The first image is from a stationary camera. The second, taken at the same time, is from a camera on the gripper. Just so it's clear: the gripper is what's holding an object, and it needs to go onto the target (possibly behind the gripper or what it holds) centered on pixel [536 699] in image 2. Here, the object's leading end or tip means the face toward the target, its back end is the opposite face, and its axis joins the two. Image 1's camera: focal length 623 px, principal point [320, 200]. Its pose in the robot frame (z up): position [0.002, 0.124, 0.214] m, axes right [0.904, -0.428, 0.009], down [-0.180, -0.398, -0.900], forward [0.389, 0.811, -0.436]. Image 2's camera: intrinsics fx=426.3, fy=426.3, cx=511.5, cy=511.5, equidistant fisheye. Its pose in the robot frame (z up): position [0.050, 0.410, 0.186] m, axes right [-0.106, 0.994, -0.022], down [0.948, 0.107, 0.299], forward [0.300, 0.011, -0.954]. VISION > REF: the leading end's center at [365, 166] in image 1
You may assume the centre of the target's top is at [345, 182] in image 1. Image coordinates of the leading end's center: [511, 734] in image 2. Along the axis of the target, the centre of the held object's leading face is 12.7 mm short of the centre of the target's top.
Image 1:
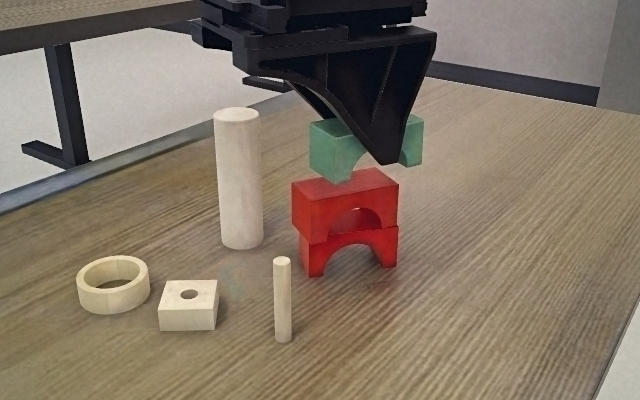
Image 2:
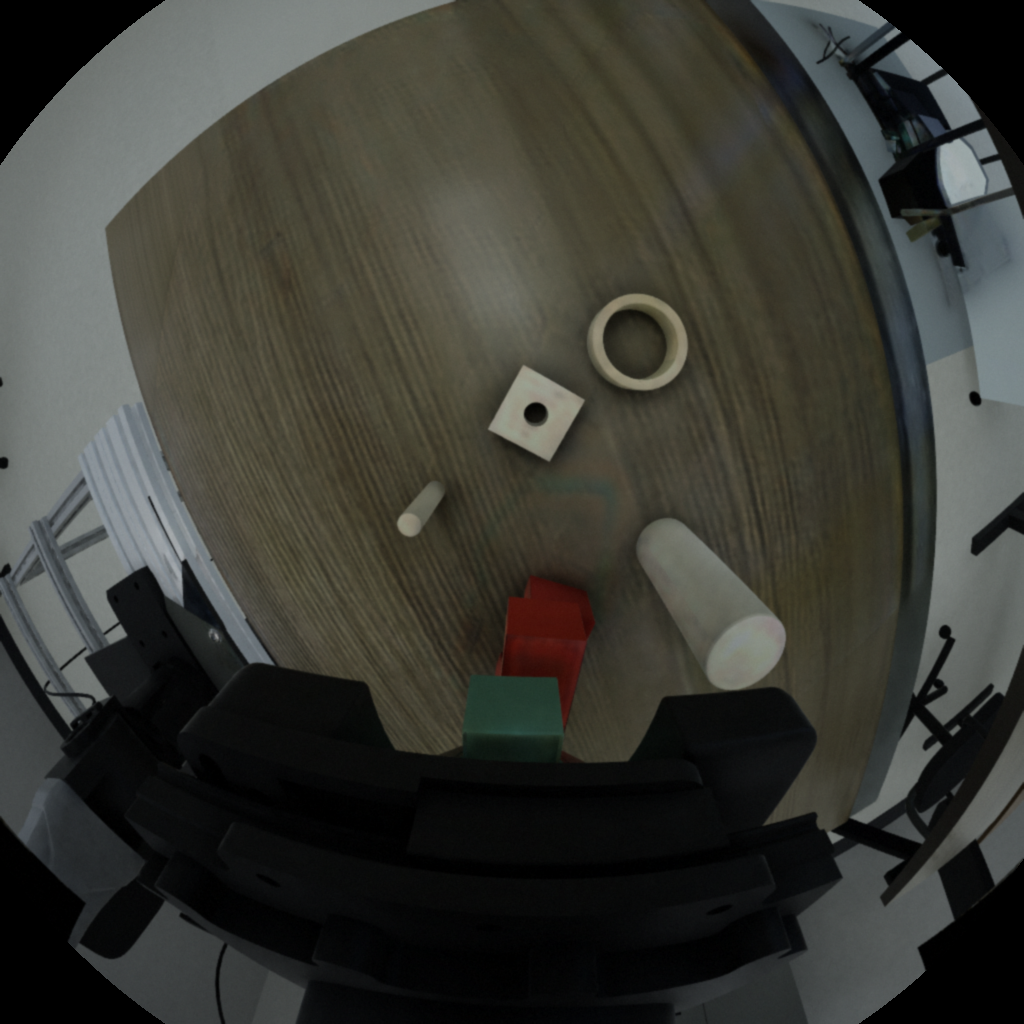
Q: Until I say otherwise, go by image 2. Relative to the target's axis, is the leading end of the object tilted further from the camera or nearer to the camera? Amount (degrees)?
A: Further, 1°
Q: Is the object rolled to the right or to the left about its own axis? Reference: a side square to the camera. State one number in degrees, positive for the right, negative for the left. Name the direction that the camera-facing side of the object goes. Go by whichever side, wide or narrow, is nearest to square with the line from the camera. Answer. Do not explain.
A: 1
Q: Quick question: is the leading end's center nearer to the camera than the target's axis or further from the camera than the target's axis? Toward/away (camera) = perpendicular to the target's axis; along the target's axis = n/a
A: Further
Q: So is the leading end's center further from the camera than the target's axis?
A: Yes
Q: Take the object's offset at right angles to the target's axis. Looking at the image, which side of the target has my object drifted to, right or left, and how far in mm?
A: Left, 9.6 mm
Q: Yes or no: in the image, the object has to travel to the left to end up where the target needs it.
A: No
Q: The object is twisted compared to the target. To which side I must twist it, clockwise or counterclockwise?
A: Clockwise
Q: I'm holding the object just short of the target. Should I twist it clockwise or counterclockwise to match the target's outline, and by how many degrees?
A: Clockwise, 4 degrees.
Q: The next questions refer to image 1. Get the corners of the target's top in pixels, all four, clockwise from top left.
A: [290, 181], [376, 166], [400, 183], [310, 201]
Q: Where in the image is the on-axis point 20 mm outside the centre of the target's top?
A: [346, 152]
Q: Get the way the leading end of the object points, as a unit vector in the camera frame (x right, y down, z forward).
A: [0.01, 0.90, 0.43]
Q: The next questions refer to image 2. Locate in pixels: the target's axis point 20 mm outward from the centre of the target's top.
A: [537, 735]
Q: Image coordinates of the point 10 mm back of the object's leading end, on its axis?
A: [510, 754]
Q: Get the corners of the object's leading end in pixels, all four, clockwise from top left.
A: [470, 673], [557, 675], [544, 781], [473, 779]
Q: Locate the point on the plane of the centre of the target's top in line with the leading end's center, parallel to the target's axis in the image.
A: [511, 712]
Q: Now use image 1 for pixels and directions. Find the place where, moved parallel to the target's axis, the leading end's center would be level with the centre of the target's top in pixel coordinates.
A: [365, 185]
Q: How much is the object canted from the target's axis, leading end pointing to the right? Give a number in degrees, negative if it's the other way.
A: 1
